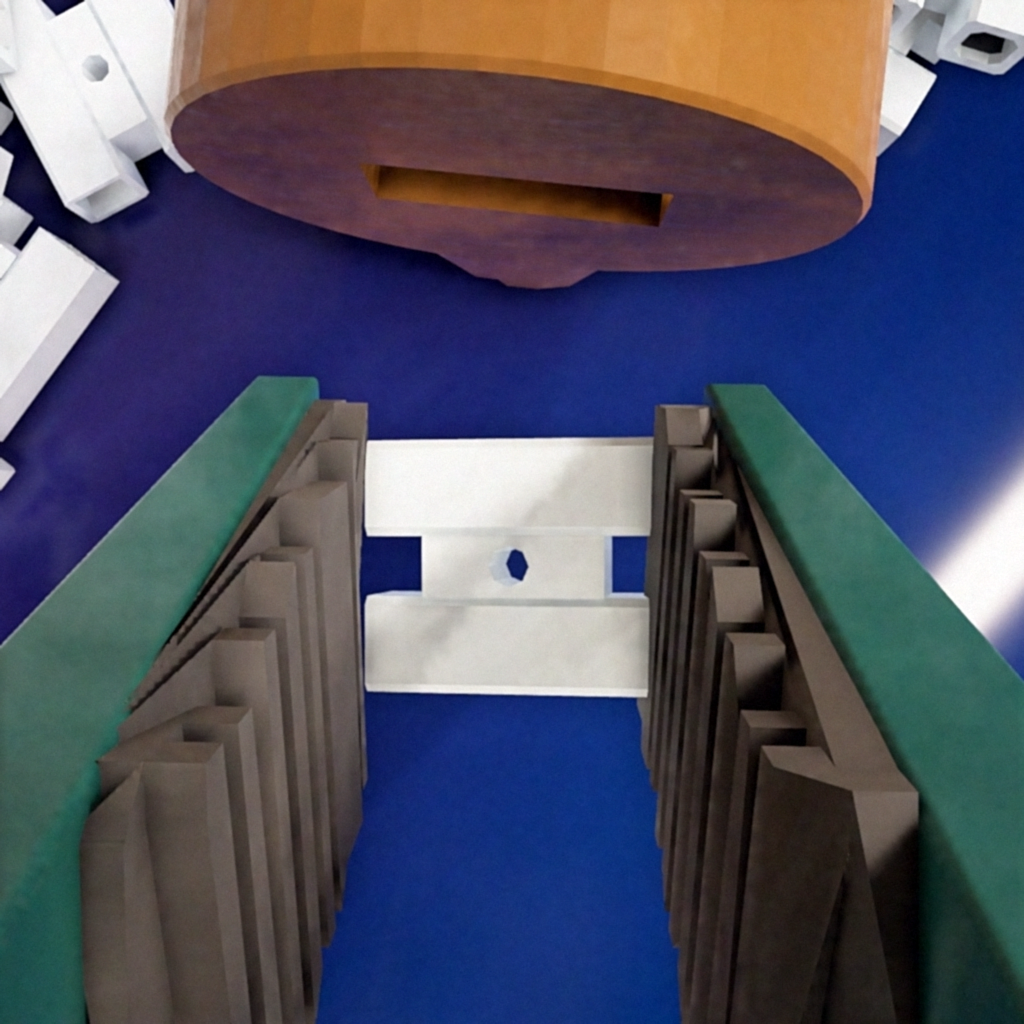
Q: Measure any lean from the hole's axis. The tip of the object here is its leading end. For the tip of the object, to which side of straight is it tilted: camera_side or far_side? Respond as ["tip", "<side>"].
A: ["tip", "far_side"]
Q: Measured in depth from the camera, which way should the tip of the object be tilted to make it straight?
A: Toward the camera
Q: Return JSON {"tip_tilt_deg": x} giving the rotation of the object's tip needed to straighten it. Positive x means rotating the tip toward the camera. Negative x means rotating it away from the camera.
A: {"tip_tilt_deg": 2}
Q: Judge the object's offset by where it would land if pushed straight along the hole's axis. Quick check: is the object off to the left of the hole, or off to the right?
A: It's off to the right.
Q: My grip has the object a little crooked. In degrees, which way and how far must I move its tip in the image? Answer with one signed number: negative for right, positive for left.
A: -6°
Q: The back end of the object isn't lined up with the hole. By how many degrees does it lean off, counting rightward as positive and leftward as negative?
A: +6°
